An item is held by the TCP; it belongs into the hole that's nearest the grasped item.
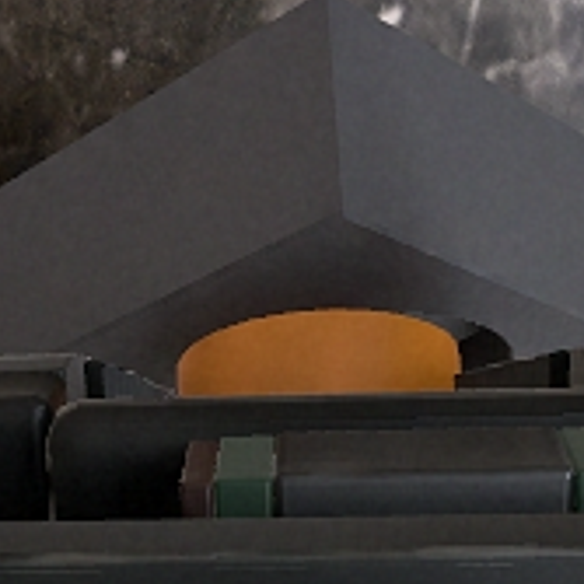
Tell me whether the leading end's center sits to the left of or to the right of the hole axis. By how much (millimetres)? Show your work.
Leading end at [318, 364], hole at [369, 369]
Gap along the axis ≈ 5.0 mm
Pushed straight in, it lands at [316, 324]
Its miss has a component of 49.7 px to the left
Scale that way ≈ 8.09 px/mm
Offset = 49.7 / 8.09 = 6.1 mm
Answer: Left, 6.1 mm
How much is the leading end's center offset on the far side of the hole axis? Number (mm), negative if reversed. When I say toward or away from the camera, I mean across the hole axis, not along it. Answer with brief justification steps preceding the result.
Leading end at [318, 364], hole at [369, 369]
Gap along the axis ≈ 5.0 mm
Pushed straight in, it lands at [316, 324]
Its miss has a component of 48.5 px nearer to the camera
Scale that way ≈ 3.03 px/mm
Offset = 48.5 / 3.03 = 16.0 mm
Answer: -16.0
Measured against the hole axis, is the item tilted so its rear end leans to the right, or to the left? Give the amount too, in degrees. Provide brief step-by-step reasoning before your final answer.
Leading end at [318, 364]
10 mm back along its center line: [324, 445]
If it were straight, that would be at [323, 445]
The difference has a component of 0.4 px to the right
At about 8.71 px/mm, that's 0.4 / 8.71 = 0.0 mm
Its rear end leans asin(0.0 / 10) = 0° that way
Answer: 0 deg
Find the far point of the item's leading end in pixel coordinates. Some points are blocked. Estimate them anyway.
[323, 409]
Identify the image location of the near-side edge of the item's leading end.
[312, 310]
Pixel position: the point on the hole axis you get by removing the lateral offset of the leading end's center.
[371, 406]
